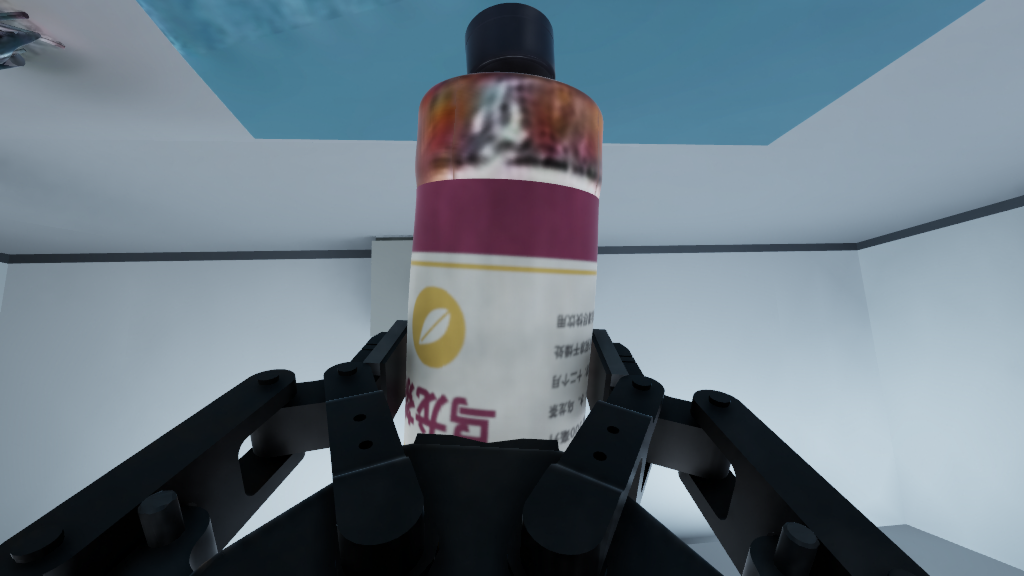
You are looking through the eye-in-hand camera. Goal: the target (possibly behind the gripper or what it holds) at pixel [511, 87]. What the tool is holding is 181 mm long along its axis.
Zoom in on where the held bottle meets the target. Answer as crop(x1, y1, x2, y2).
crop(230, 0, 770, 540)
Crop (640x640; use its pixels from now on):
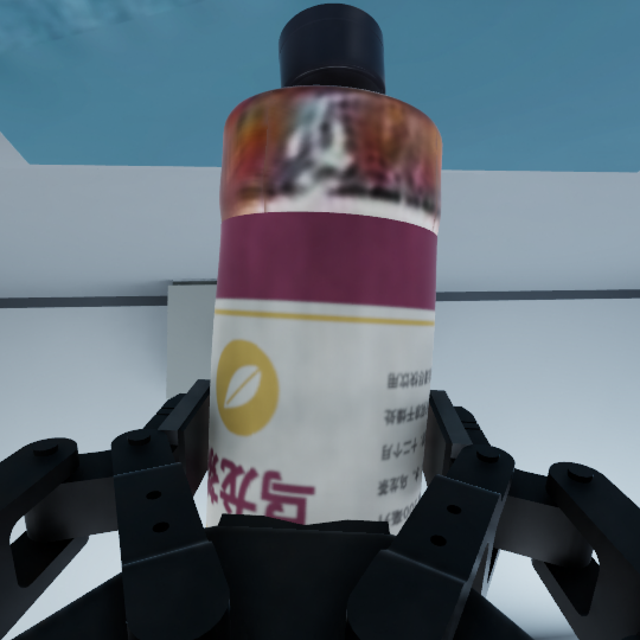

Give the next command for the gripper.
Tilt the held bottle's tail end 6° to the right and 12° nearer to the camera, pivoting on its leading end. Move the held bottle 3.0 mm nearer to the camera. Then push it straight on.
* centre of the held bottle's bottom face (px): [333, 128]
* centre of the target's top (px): [333, 104]
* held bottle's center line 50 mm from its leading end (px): [324, 298]
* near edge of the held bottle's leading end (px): [328, 78]
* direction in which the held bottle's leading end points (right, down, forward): [0.06, -1.00, -0.06]
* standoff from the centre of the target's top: 5.8 mm
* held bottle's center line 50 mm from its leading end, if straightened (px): [340, 293]
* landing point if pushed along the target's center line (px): [332, 110]
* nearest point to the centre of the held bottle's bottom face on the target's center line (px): [334, 122]
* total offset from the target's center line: 3.0 mm
